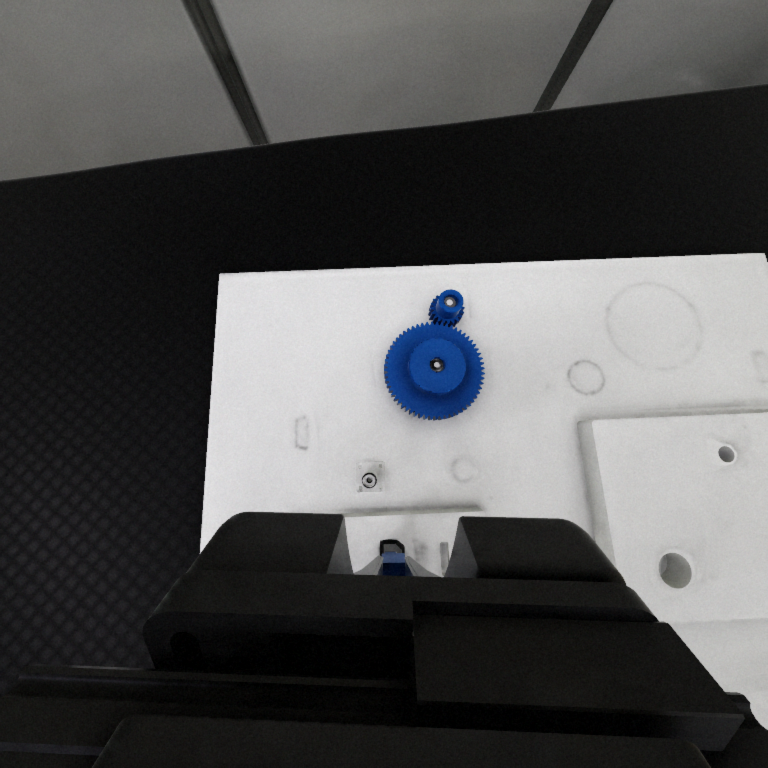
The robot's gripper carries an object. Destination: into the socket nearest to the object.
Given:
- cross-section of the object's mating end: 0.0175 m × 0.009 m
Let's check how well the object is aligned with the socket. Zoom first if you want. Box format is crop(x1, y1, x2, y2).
crop(350, 510, 450, 610)
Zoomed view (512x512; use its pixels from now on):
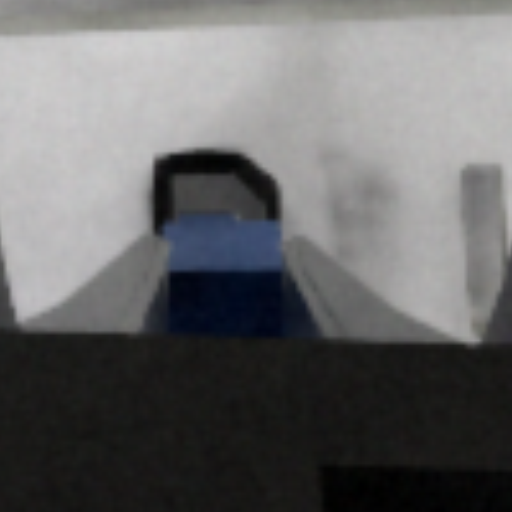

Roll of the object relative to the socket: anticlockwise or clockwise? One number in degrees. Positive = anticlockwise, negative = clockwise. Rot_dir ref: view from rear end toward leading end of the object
-1

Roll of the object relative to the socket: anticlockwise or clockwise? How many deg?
Clockwise, 1°

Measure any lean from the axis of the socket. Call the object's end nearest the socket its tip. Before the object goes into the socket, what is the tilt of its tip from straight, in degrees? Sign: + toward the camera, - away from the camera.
-5°

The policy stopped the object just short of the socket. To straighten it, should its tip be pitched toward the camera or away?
Its tip should be pitched toward the camera.

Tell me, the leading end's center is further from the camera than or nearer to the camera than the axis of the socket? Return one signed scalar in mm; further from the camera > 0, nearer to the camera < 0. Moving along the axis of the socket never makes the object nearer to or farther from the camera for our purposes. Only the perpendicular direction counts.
2.0

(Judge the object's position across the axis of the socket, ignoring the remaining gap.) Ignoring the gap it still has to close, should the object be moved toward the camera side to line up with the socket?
Yes

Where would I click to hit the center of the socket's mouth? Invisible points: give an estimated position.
x=221, y=266

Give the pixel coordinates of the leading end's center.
x=223, y=303

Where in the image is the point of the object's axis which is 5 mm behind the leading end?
x=223, y=321

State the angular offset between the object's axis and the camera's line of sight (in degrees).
17°

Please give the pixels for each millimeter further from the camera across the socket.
10.1

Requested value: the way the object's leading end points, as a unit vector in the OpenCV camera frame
[0.02, 0.27, 0.96]

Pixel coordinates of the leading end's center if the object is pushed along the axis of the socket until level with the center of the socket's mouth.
x=221, y=286
